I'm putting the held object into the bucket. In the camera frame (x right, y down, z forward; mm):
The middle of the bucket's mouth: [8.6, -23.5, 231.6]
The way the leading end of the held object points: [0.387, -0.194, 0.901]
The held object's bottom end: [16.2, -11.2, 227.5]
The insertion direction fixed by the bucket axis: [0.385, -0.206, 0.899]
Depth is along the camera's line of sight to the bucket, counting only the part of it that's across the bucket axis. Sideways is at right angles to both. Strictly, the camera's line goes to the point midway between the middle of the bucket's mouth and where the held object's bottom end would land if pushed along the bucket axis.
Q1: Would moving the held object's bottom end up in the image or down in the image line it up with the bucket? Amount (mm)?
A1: Up, 14.1 mm

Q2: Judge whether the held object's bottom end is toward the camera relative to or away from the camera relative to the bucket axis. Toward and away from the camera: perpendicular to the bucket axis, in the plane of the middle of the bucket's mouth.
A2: Toward

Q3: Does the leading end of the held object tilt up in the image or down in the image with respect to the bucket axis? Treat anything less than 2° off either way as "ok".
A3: ok
